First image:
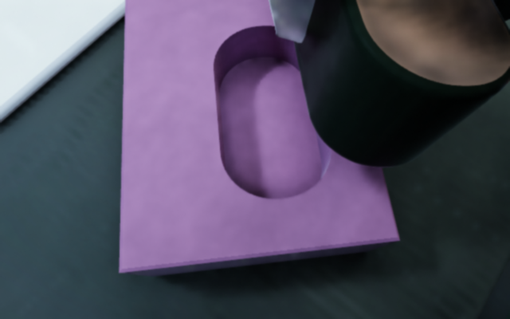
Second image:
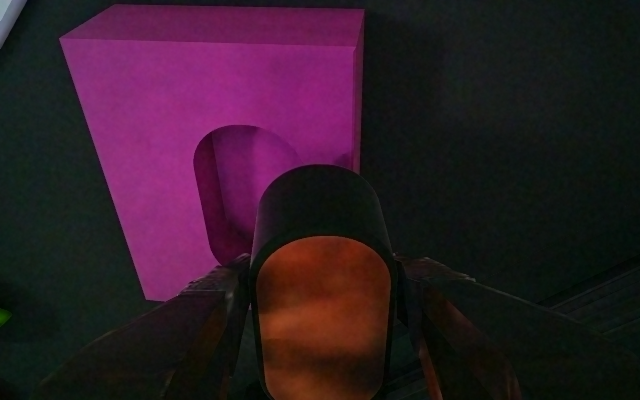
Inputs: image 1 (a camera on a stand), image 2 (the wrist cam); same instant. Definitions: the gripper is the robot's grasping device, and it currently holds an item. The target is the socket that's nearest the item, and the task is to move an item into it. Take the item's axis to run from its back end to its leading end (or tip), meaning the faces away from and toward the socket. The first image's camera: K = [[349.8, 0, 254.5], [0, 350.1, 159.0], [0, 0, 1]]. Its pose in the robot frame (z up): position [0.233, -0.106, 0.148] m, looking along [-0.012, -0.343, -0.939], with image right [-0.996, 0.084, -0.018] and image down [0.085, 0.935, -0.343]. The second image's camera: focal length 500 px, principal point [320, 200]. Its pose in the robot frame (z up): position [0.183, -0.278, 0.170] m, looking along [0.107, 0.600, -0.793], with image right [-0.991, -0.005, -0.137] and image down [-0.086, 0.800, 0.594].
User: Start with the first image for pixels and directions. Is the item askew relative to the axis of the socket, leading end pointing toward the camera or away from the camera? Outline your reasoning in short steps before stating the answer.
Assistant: Leading end at [354, 69]
20 mm back along its center line: [384, 18]
If it were straight, that would be at [373, 24]
The difference has a component of 9.0 px away from the camera
At about 3.06 px/mm, that's 9.0 / 3.06 = 2.9 mm
Its back end leans asin(2.9 / 20) = 8° that way, so its leading end points toward the camera
So: Toward
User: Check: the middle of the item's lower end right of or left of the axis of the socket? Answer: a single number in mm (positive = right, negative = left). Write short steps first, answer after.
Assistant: Leading end at [354, 69], socket at [269, 103]
Gap along the axis ≈ 18.5 mm
Pushed straight in, it lands at [341, 99]
Its miss has a component of 68.8 px right
Scale that way ≈ 2.79 px/mm
Offset = 68.8 / 2.79 = 24.7 mm
So: 24.7
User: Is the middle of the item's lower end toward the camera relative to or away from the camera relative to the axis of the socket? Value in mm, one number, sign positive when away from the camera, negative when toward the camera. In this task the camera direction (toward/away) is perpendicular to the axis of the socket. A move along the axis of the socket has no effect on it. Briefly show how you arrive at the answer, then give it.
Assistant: The first image: leading end at [354, 69], socket at [269, 103]
The second image: leading end at [319, 257], socket at [254, 213]
Let g be the gap along the axis, d the offset away from the first image's camera, and s the offset to the right in the first image
s ≈ 24.7 mm
In the first image it looks 11.6 mm out along the axis: 0.49 g + 0.86 d - 0.17 s = 11.6
In the second image it looks 5.7 mm out along the axis: 0.66 g - 0.75 d - 0.02 s = 5.7
Solving: g = 18.4 mm, d = 7.9 mm
So: 7.9
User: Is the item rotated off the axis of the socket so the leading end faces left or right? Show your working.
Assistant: Leading end at [354, 69]
20 mm back along its center line: [384, 18]
If it were straight, that would be at [373, 24]
The difference has a component of 10.3 px right
At about 3.95 px/mm, that's 10.3 / 3.95 = 2.6 mm
Its back end leans asin(2.6 / 20) = 7° that way, so its leading end points left
So: Left
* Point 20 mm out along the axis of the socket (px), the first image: [270, 71]
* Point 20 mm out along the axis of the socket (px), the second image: [239, 251]
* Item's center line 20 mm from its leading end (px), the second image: [322, 301]
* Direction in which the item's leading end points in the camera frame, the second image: [-0.04, -0.52, 0.85]
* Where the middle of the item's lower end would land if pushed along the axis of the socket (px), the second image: [326, 221]
